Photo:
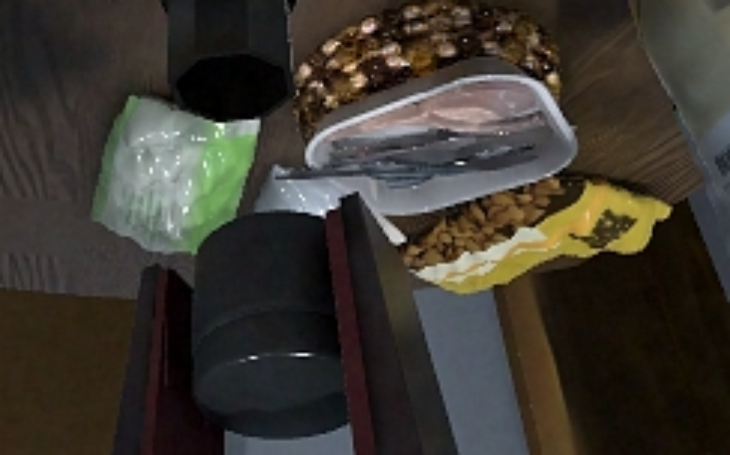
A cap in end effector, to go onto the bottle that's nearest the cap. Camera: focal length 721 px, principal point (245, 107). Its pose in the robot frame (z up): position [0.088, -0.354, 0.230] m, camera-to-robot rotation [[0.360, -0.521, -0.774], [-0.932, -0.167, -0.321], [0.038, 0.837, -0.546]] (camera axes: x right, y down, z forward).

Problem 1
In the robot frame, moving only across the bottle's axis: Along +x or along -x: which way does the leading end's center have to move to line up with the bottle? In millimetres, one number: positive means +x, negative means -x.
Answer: 11
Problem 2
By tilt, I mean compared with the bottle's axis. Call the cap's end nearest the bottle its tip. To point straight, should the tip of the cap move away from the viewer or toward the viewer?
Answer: toward
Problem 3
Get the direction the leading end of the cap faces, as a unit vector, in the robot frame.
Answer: [-0.23, -0.11, -0.97]
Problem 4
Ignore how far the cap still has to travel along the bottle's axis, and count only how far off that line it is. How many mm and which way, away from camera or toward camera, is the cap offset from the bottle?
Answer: 14 mm away from the camera.
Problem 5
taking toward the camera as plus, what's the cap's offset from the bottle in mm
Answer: -14 mm
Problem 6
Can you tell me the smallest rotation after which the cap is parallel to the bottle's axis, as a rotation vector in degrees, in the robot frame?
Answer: [6, -14, 0]
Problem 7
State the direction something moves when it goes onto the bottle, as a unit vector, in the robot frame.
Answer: [0.00, 0.00, -1.00]
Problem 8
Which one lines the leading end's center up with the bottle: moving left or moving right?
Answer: Left
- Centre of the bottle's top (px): (232, 88)
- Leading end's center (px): (277, 263)
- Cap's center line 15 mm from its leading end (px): (281, 335)
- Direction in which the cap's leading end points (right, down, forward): [-0.02, -0.67, 0.74]
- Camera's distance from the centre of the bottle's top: 14.1 cm
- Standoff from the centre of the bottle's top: 31 mm
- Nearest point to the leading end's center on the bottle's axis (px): (238, 235)
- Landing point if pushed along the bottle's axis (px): (268, 125)
